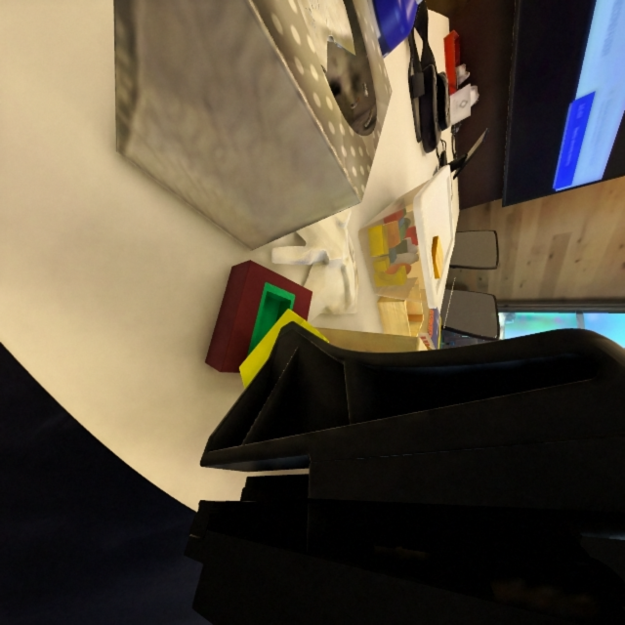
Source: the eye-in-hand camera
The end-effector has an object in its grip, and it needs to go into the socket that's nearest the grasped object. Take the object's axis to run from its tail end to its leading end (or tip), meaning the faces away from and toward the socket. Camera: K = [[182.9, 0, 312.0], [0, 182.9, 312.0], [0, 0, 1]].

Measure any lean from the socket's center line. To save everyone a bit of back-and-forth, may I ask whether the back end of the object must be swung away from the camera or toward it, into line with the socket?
Away

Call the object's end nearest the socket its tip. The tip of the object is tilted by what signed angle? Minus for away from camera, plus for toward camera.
-13°

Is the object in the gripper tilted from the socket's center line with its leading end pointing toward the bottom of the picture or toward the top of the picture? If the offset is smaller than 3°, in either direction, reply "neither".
Up

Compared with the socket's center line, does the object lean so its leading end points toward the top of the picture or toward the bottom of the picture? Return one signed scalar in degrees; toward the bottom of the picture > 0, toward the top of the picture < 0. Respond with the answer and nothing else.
-19

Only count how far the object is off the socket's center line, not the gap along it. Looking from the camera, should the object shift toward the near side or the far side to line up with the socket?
Far side

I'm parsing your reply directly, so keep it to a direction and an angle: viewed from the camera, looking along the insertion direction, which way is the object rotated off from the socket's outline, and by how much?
clockwise 19°

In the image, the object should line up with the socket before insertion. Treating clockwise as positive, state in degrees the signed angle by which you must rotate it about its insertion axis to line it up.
-19°

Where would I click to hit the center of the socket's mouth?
(273, 325)

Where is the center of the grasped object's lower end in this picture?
(277, 345)

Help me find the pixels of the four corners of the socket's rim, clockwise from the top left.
(267, 290), (291, 300), (278, 358), (251, 355)

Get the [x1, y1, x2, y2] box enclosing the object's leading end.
[238, 307, 310, 381]

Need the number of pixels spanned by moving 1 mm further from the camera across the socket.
0.9

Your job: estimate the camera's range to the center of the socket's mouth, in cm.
18.1 cm

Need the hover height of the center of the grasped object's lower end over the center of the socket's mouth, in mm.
25.0 mm

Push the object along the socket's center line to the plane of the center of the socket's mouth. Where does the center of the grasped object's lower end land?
(260, 342)

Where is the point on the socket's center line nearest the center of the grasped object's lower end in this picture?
(289, 327)

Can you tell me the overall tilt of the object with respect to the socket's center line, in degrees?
23°
